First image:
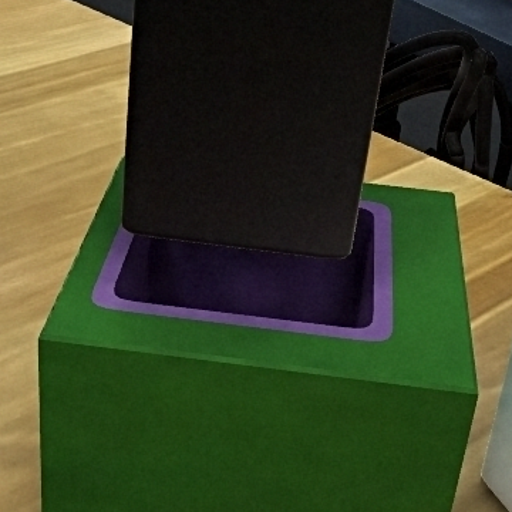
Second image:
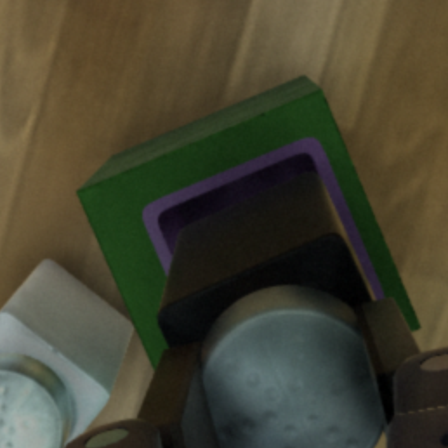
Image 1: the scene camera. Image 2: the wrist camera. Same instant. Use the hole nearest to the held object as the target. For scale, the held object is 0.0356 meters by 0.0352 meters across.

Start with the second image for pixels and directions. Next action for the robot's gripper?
Swing the held object's rear end 2.9° toward the viewer, pivoting on its leading end. Shift the held object 0.0027 m to the left. Then guide it straight in.
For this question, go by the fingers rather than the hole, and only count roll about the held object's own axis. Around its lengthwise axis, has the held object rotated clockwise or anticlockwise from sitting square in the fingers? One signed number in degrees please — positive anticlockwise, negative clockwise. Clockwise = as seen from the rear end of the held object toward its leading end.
11.0
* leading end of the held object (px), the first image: (241, 204)
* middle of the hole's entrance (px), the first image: (252, 250)
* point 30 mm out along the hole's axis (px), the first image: (268, 80)
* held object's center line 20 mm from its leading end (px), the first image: (255, 88)
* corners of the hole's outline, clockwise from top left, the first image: (153, 183), (374, 208), (373, 330), (109, 298)
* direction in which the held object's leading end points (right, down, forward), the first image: [-0.09, 0.86, 0.49]
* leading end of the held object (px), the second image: (276, 265)
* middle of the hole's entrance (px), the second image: (264, 257)
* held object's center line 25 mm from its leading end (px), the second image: (281, 306)
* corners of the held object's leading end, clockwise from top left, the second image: (174, 229), (316, 166), (377, 301), (238, 363)
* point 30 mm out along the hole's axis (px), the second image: (268, 296)
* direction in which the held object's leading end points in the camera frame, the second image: [-0.01, -0.10, 0.99]
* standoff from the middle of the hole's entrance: 0.0079 m
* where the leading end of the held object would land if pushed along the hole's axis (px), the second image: (275, 256)
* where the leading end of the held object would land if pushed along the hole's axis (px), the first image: (238, 246)
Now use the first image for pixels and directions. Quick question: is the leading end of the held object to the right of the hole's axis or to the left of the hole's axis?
left
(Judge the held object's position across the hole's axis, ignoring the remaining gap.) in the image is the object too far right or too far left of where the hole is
too far left
